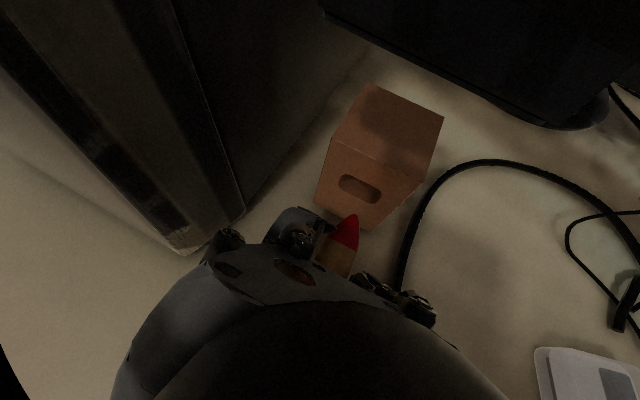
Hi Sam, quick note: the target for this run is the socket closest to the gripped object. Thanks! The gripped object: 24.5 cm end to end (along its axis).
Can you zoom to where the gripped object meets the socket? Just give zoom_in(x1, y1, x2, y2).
zoom_in(270, 150, 440, 320)
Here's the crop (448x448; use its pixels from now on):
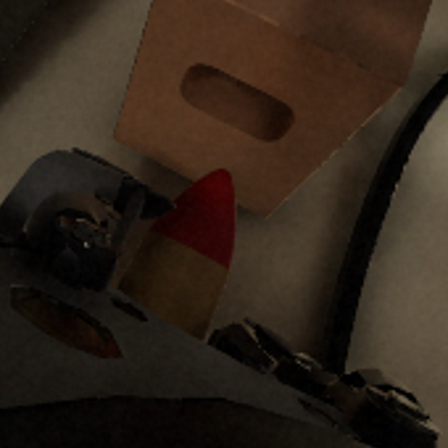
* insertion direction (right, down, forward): [0.44, -0.77, 0.47]
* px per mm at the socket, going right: 4.0
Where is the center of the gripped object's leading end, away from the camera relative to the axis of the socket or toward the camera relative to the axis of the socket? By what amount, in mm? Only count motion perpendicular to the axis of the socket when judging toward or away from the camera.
away, 15.7 mm
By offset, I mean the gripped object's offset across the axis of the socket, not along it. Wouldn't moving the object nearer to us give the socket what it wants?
Yes
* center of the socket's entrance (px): [235, 104]
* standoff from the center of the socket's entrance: 10.2 mm
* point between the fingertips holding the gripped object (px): [151, 316]
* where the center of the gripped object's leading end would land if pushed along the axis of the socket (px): [238, 141]
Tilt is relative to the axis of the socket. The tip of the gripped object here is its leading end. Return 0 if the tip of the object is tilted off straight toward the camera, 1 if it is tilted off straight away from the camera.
0
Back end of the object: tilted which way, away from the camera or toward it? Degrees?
Away from the camera, 6°
